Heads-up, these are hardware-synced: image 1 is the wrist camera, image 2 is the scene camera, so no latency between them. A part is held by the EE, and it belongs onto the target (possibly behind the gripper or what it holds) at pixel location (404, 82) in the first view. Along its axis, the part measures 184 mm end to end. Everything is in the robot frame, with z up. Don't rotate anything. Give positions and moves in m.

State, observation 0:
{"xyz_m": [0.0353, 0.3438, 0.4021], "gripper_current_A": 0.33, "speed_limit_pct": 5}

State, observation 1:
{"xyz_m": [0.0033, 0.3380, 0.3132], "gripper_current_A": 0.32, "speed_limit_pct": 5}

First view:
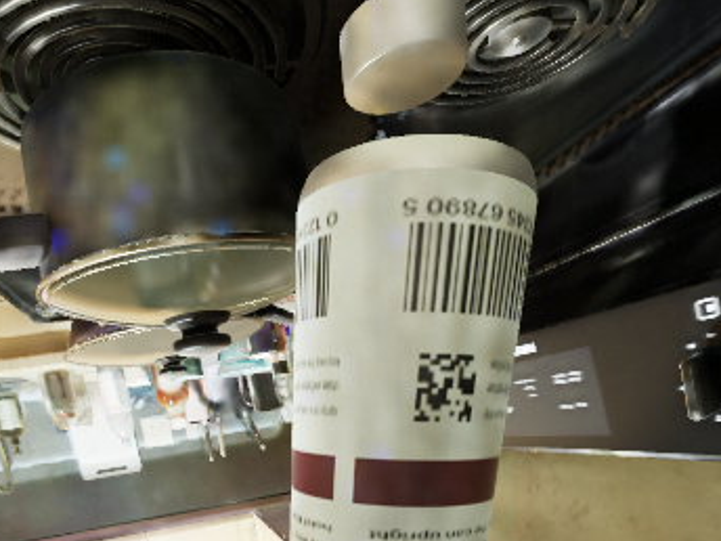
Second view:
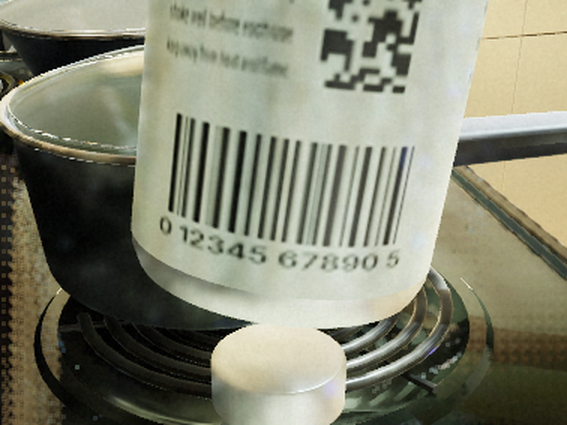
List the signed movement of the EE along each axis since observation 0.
[-0.0320, -0.0058, -0.0889]
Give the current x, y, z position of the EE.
[0.0033, 0.3380, 0.3132]
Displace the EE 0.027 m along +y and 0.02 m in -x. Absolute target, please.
[-0.0167, 0.3650, 0.3132]
